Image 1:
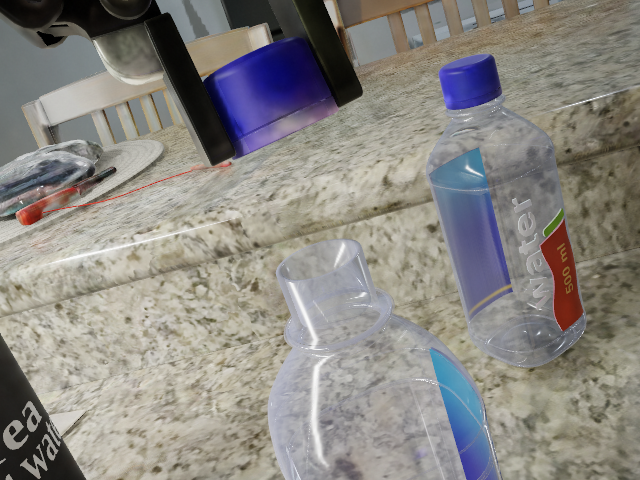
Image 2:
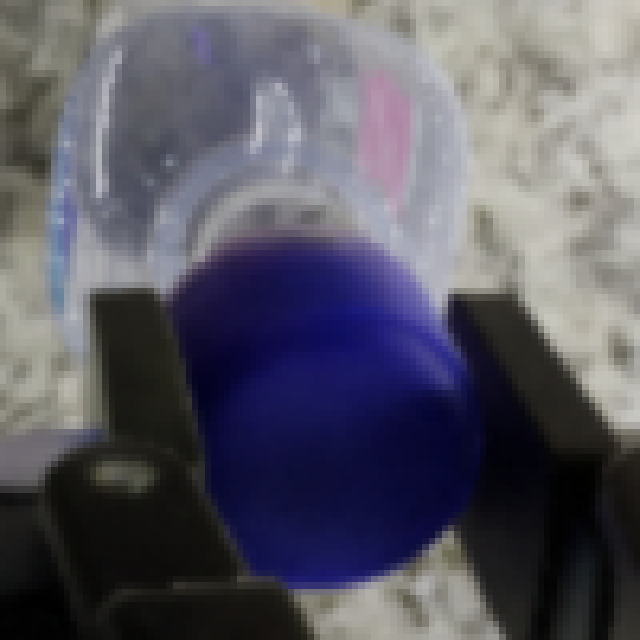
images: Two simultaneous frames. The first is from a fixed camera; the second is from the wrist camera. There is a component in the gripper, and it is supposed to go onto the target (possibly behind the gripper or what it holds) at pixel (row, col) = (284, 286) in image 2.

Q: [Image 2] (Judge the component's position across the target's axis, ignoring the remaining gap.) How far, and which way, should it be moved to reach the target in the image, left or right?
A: 3.2 mm right

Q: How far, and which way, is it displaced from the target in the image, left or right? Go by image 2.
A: 3.2 mm left

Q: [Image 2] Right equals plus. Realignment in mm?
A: 3.2 mm

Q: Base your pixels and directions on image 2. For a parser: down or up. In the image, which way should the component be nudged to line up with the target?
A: up

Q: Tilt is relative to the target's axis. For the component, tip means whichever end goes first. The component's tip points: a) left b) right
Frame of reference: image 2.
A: a

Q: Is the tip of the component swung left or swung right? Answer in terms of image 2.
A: It's swung left.

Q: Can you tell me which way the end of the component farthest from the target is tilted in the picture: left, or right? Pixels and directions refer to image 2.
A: Right

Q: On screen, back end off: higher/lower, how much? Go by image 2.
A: Lower, 11.7°

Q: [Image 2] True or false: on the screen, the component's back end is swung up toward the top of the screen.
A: False

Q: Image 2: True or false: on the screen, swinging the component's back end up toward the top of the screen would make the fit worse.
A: False
